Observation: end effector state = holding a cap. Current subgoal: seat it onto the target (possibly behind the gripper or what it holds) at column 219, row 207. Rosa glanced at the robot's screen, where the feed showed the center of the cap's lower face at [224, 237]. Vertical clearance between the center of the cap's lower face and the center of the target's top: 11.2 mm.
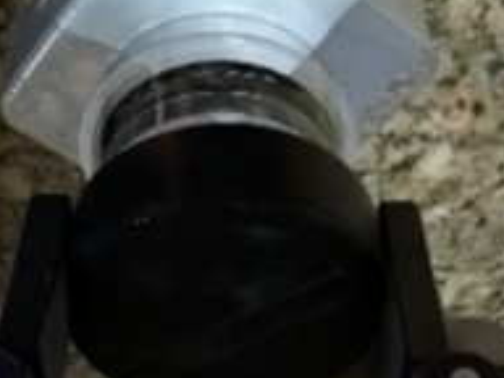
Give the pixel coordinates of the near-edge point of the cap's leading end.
[221, 120]
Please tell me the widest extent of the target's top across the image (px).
259
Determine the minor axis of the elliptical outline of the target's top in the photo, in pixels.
186
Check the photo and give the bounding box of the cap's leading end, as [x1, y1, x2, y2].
[71, 120, 376, 332]
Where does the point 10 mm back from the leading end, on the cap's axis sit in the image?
[224, 279]
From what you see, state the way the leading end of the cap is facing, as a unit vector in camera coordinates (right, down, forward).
[0.04, -0.60, 0.80]
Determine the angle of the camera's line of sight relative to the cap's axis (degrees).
46
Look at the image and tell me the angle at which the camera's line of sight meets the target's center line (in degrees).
44
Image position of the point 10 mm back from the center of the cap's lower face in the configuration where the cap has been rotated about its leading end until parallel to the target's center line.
[225, 279]
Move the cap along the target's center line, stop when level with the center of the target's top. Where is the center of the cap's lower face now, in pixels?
[223, 194]
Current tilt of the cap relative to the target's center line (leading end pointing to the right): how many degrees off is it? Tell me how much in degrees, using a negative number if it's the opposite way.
1
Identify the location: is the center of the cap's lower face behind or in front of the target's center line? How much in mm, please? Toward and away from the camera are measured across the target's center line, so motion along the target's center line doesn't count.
3.2 mm in front
